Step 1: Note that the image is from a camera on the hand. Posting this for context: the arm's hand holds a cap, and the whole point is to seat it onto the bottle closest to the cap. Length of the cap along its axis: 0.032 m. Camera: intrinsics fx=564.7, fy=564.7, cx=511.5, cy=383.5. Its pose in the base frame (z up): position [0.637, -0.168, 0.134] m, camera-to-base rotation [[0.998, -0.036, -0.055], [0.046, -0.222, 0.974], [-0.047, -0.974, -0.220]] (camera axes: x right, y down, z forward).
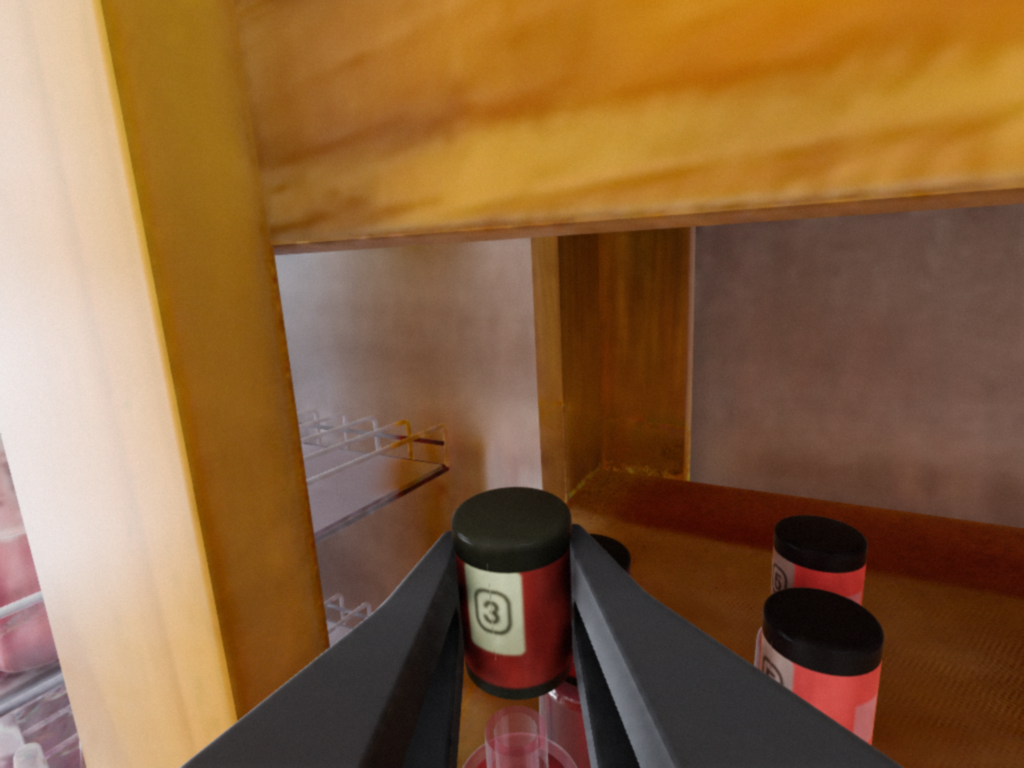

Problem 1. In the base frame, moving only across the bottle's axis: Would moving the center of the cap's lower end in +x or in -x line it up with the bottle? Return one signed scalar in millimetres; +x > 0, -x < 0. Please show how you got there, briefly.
Move right ≈ -1.5 mm, along [1.00, 0.08, 0.00]
Move away from the camera ≈ 1.5 mm, along [-0.08, 1.00, 0.00]
x: -1.5 × 1.0 + 1.5 × -0.08 = -1.6 mm
=> -1.6
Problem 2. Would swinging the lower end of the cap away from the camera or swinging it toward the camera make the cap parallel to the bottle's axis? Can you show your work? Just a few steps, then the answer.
Lower end at (519, 655)
30 mm back along its center line: (511, 520)
If it were straight, that would be at (512, 516)
The difference has a component of 4.0 px toward the camera
At about 2.44 px/mm, that's 4.0 / 2.44 = 1.6 mm
Its back end leans asin(1.6 / 30) = 3° that way, so its lower end points away from the camera
=> Toward
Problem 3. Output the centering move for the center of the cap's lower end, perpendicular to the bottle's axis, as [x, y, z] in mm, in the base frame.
[-1.6, 1.4, 0.0]
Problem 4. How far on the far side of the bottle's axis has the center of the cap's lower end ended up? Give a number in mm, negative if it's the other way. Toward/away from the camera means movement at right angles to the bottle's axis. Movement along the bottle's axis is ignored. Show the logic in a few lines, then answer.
Lower end at (519, 655), bottle at (515, 729)
Gap along the axis ≈ 18.9 mm
Pushed straight on, it lands at (523, 735)
Its miss has a component of 6.0 px toward the camera
Scale that way ≈ 3.97 px/mm
Offset = 6.0 / 3.97 = 1.5 mm
=> -1.5
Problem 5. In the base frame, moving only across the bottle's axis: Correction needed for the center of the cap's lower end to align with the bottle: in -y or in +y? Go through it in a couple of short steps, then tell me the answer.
Move right ≈ -1.5 mm, along [1.00, 0.08, 0.00]
Move away from the camera ≈ 1.5 mm, along [-0.08, 1.00, 0.00]
y: -1.5 × 0.08 + 1.5 × 1.0 = 1.4 mm
=> +y
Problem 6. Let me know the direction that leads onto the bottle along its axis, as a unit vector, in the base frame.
[0.00, 0.00, -1.00]
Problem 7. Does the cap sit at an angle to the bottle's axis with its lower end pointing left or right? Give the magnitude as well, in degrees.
0°
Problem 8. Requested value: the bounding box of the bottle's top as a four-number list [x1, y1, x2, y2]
[484, 705, 547, 756]
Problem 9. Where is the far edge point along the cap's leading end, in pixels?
(517, 619)
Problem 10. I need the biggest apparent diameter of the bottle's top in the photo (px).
62 px
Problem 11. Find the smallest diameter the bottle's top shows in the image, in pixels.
50 px
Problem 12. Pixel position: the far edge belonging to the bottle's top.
(514, 705)
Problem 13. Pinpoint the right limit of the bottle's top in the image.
(547, 727)
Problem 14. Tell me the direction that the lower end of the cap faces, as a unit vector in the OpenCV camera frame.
[0.05, 0.96, 0.27]
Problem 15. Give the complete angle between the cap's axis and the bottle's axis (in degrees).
3°
